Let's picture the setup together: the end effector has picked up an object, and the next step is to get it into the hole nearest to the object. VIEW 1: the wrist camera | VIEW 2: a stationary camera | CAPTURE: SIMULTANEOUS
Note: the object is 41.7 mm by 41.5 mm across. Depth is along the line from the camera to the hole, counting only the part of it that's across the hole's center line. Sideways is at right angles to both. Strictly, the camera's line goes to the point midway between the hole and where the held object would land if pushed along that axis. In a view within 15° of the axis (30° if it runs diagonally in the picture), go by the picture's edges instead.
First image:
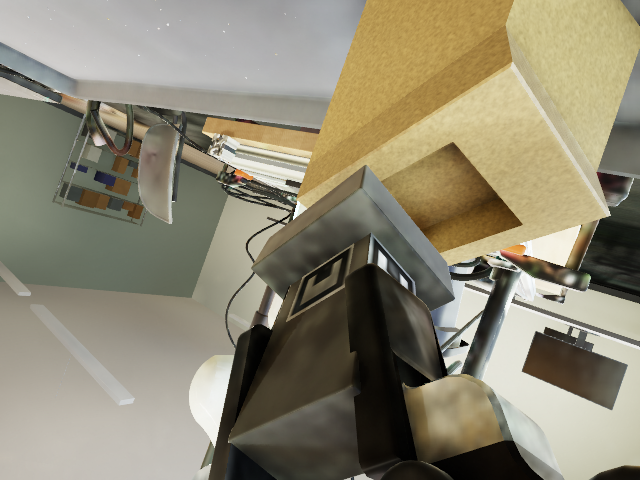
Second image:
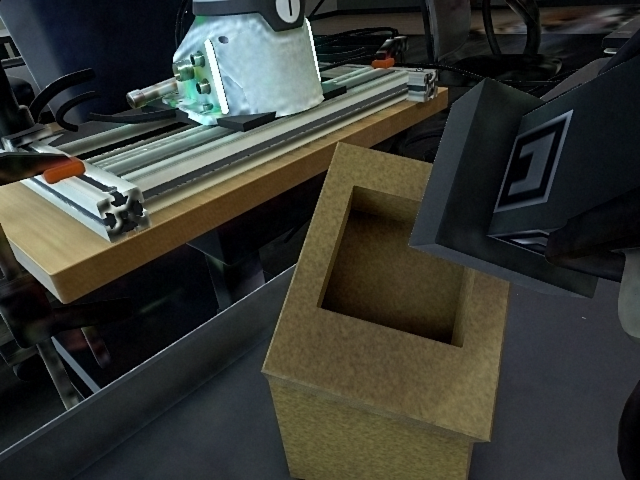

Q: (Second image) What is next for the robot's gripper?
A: Swing the object's rear end 19.0° left and 13.3° away from the camera, pivoting on its leading end. Shift the object 14.7 mm left and 19.4 mm towards the camera. Then guide it straight in.
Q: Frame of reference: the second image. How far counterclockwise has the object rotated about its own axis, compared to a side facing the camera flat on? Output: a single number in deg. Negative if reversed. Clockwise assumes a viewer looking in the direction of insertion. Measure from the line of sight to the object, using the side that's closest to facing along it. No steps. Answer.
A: -33.1
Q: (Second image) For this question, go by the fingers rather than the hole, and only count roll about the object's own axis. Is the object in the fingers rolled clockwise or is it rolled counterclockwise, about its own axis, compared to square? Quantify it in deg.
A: counterclockwise, 0.7°
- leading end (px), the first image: (355,250)
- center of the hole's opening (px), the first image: (431,212)
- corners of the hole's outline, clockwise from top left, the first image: (344,200), (452,140), (523,224), (416,261)
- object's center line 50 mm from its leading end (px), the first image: (334,370)
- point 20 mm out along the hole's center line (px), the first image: (429,256)
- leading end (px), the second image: (498,199)
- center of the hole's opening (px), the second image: (403,260)
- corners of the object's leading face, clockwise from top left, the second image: (451,102), (582,155), (544,294), (406,246)
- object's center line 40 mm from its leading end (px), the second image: (610,170)
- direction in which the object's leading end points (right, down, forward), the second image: [-0.15, 0.05, 0.99]
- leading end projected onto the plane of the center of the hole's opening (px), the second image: (472,235)
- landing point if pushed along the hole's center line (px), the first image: (365,197)
